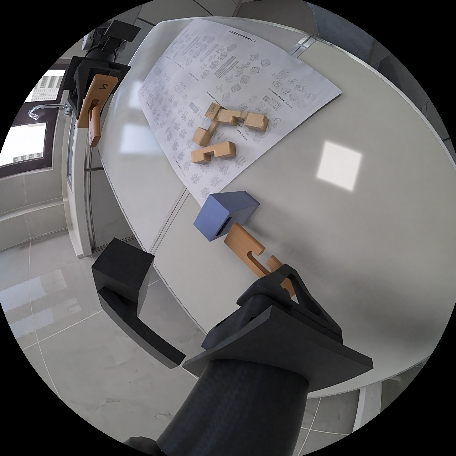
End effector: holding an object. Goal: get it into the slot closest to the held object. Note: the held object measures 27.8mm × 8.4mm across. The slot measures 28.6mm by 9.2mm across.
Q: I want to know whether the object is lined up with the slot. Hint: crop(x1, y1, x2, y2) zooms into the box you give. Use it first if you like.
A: crop(190, 210, 290, 310)
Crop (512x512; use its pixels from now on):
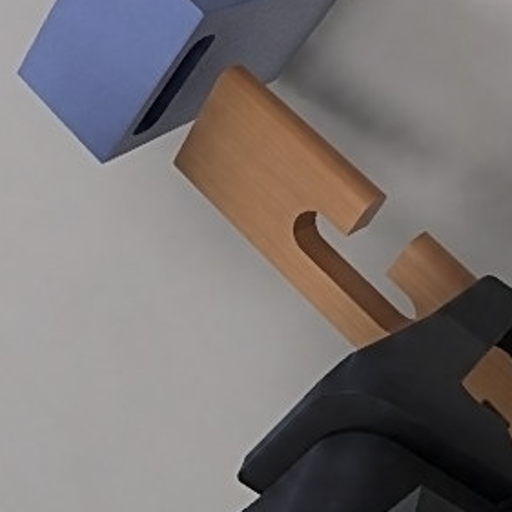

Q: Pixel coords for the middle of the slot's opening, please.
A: (173, 86)

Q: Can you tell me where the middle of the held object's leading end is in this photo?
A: (208, 117)

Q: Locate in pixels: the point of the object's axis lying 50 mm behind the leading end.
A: (378, 279)

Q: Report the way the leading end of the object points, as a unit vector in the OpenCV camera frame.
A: [-0.64, -0.61, 0.46]

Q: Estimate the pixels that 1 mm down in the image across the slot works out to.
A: 4.9

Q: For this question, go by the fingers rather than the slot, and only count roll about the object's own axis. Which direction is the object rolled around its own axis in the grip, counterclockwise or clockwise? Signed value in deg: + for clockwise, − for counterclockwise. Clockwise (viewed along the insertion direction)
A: -1

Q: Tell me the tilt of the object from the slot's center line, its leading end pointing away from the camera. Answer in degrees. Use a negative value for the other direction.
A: +13

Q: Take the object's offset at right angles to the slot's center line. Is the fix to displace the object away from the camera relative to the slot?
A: No

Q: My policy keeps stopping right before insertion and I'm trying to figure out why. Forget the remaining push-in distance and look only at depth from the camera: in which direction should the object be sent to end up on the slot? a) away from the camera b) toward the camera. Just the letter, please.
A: b

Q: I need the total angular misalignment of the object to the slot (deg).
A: 13°

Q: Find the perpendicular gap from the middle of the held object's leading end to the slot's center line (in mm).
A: 8 mm
